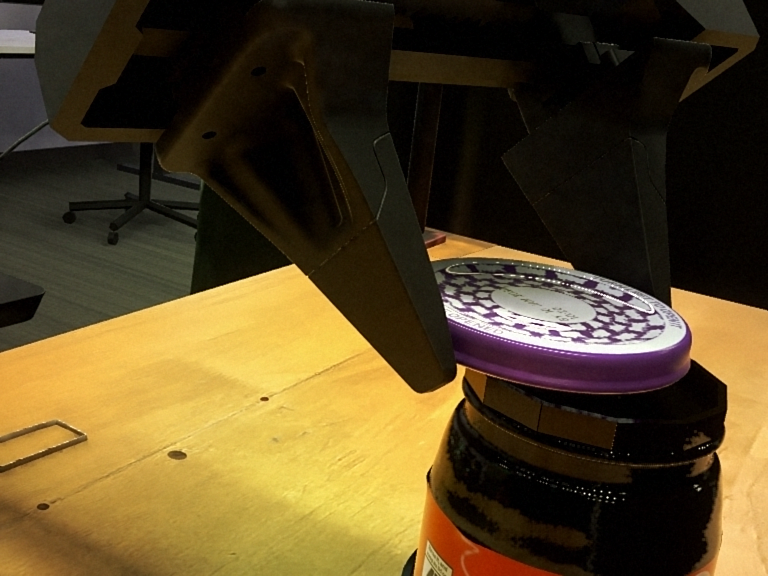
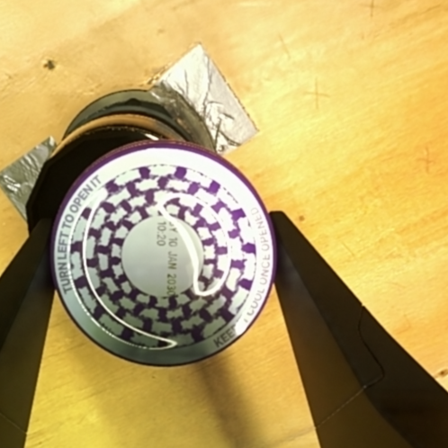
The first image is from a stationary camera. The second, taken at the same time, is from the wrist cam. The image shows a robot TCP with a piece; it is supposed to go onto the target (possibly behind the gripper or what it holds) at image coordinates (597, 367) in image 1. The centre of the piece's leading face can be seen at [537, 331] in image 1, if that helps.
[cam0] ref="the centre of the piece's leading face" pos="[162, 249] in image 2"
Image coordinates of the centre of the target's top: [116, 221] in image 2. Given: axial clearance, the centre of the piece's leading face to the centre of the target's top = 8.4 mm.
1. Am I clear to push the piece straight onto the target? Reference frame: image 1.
No. Shift the piece 15 mm to the right and 7 mm away from the viewer. Then guide it straight on.
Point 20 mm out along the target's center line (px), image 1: [612, 286]
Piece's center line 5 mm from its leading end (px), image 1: [541, 310]
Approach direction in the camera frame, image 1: [-0.11, 0.95, 0.29]
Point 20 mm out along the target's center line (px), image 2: [109, 240]
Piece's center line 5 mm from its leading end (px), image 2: [162, 254]
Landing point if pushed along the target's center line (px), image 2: [161, 240]
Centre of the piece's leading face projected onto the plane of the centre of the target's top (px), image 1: [532, 365]

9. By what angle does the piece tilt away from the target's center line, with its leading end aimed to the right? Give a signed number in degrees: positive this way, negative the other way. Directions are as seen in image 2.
1
